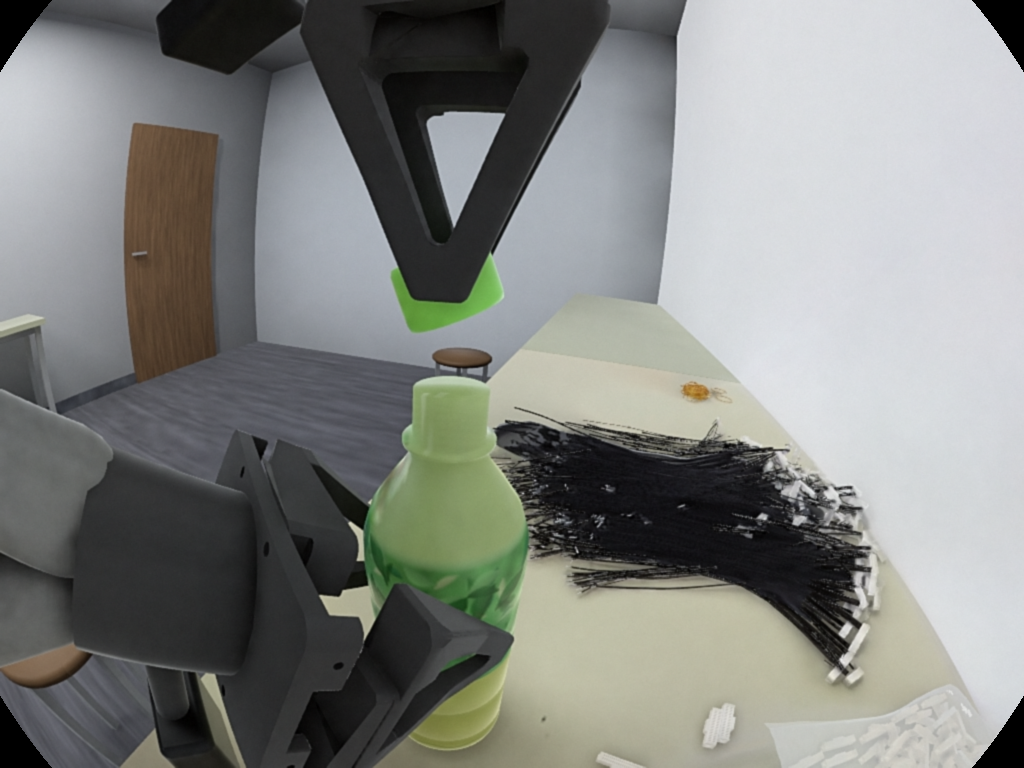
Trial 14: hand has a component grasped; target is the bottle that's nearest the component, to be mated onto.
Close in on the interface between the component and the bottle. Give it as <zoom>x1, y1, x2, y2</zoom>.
<zoom>350, 250, 540, 440</zoom>
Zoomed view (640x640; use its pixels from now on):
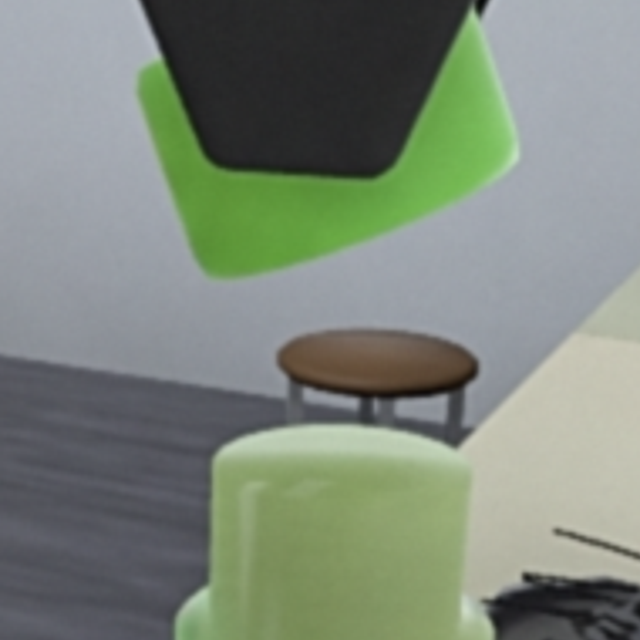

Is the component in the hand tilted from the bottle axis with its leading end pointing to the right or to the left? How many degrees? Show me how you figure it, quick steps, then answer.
Leading end at x=360, y=210
10 mm back along its center line: x=320, y=104
If it were straight, that would be at x=367, y=97
The difference has a component of 46.4 px to the left
At about 11.54 px/mm, that's 46.4 / 11.54 = 4.0 mm
Its top leans asin(4.0 / 10) = 24° that way, so its leading end points to the right
Answer: 24° right

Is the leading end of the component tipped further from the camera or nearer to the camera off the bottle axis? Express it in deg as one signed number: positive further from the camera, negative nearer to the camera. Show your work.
If it were straight, the component would be seen about 81° from end-on
It's seen about 81° from end-on
Its top leans 81 - 81 = 0°
Answer: 0

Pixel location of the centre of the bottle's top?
x=343, y=463

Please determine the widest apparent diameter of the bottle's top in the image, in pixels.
260

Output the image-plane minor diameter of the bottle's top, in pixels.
88

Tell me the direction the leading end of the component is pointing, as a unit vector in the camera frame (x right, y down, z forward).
[0.32, 0.88, 0.36]

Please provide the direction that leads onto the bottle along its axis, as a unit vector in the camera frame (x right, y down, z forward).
[-0.09, 0.94, 0.32]

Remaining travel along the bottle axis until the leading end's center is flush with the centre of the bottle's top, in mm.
23.7 mm

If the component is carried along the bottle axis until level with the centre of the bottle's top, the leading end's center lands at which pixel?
x=347, y=464
